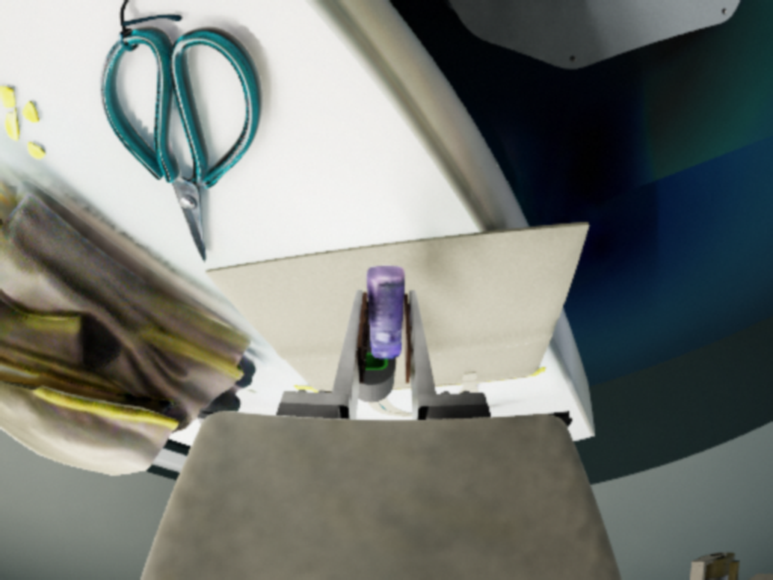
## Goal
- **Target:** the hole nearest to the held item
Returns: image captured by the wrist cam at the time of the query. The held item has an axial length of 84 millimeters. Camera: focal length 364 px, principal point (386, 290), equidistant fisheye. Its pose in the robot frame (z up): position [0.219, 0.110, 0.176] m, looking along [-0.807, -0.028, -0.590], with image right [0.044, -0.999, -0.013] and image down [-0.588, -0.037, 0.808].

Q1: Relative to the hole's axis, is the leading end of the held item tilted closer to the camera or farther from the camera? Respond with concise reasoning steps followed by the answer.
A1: If it were straight, the held item would be seen about 26° from end-on
It's seen about 31° from end-on
Its back end leans 31 - 26 = 5° farther from the camera, so its leading end points closer to the camera
=> Closer
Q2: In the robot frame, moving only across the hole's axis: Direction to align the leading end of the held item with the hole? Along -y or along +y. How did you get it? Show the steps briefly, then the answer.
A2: Move right ≈ -11.7 mm, along [0.02, -1.00, -0.01]
Move farther from the camera ≈ 5.4 mm, along [0.00, 0.01, -1.00]
y: -11.7 × -1.0 + 5.4 × 0.01 = 11.8 mm
=> +y
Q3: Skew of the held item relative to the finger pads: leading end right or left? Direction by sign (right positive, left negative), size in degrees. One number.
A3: 0
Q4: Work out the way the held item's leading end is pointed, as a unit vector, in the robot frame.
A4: [-1.00, -0.05, 0.07]
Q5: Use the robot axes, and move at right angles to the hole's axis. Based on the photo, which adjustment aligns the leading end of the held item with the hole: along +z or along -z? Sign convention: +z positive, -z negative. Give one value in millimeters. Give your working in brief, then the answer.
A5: Move right ≈ -11.7 mm, along [0.02, -1.00, -0.01]
Move farther from the camera ≈ 5.4 mm, along [0.00, 0.01, -1.00]
z: -11.7 × -0.01 + 5.4 × -1.0 = -5.3 mm
=> -5.3
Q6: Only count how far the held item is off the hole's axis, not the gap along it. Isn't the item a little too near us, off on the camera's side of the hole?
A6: Yes
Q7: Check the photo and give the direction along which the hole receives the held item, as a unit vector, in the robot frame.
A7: [-1.00, -0.02, 0.00]
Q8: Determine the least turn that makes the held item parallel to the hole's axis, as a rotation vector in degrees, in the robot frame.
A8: [0, -4, -2]
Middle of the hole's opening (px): (370, 361)
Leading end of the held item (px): (386, 352)
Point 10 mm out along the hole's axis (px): (370, 355)
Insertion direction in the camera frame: [-0.03, 0.59, 0.81]
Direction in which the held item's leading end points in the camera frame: [0.01, 0.65, 0.76]
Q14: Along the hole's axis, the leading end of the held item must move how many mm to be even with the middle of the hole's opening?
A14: Unclear at this size: roughly 5 to 34 mm. A closer look would help.
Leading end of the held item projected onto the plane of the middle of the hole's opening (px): (385, 367)
